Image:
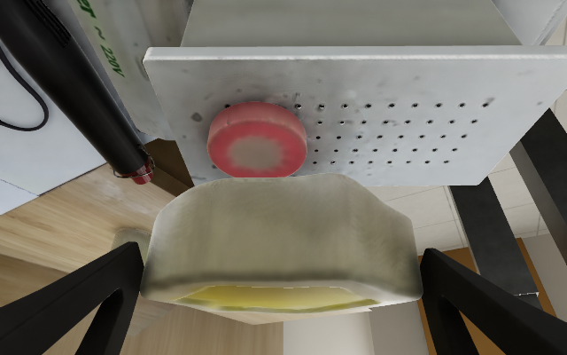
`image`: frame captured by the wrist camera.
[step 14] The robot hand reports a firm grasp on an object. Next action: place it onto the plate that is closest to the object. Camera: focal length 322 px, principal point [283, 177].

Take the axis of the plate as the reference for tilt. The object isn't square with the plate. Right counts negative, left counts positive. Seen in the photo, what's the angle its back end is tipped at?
1.7°
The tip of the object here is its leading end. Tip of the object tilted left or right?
Right
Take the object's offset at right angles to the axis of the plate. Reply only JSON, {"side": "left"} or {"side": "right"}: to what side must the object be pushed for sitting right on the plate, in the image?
{"side": "right"}
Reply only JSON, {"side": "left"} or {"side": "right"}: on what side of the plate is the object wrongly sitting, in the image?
{"side": "left"}
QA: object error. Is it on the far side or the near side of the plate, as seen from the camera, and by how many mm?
Near side, 5.1 mm
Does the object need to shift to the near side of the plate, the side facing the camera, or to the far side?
far
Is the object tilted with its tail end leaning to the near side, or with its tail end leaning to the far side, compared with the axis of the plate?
Far side
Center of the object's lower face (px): [282, 222]
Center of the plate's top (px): [348, 137]
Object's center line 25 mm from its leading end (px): [281, 289]
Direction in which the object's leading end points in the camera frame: [0.01, -0.88, 0.47]
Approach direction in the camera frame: [0.00, -0.82, 0.57]
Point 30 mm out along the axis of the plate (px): [357, 190]
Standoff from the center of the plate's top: 45.1 mm
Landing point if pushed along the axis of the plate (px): [282, 136]
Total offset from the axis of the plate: 31.7 mm
